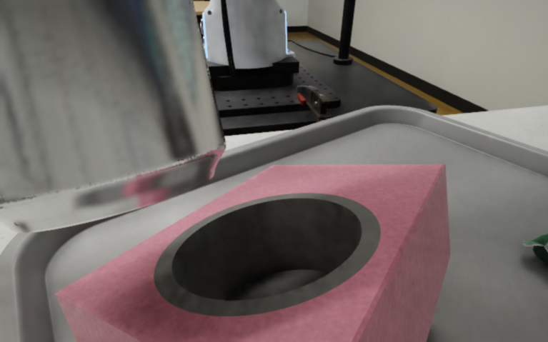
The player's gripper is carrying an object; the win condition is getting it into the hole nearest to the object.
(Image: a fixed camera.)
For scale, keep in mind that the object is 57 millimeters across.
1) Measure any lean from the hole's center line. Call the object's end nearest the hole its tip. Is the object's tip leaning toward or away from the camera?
It's leaning toward the camera.
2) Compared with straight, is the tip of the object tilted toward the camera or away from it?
The tip is tilted 7° toward the camera.
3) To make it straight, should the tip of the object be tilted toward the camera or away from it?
The tip should be tilted 7° away from the camera.
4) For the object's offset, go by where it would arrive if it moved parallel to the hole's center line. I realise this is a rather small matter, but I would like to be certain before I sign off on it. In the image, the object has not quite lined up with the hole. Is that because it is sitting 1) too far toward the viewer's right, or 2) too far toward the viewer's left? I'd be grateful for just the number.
2
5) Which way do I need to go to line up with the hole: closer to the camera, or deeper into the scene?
Deeper into the scene.
